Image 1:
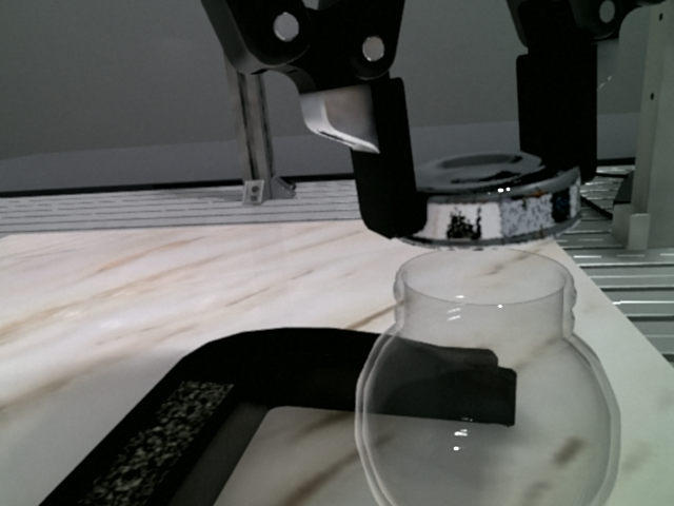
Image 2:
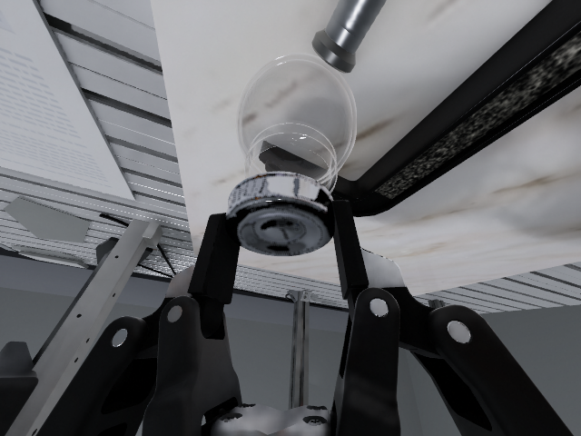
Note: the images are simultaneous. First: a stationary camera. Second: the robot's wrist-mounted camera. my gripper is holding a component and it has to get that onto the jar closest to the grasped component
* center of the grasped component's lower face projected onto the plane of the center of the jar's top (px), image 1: [478, 263]
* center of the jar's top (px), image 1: [480, 272]
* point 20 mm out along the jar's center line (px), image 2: [285, 213]
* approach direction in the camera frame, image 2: [0.08, -0.82, 0.56]
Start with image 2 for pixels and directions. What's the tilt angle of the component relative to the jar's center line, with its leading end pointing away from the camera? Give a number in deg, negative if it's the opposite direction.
1
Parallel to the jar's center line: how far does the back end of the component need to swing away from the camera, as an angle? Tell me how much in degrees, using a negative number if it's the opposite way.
1
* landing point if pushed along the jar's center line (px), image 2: [284, 191]
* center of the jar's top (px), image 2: [289, 182]
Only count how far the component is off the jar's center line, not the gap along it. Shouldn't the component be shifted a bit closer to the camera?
Yes
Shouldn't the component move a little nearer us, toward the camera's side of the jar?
Yes
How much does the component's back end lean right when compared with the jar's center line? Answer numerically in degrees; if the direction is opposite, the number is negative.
4
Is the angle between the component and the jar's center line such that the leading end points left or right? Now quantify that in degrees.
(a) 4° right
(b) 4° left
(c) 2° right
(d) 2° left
b
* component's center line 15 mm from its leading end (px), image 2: [280, 236]
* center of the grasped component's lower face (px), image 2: [281, 211]
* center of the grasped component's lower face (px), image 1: [479, 218]
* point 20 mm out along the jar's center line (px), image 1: [481, 201]
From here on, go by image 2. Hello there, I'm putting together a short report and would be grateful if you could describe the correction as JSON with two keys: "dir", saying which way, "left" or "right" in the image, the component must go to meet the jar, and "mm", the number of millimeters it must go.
{"dir": "right", "mm": 2}
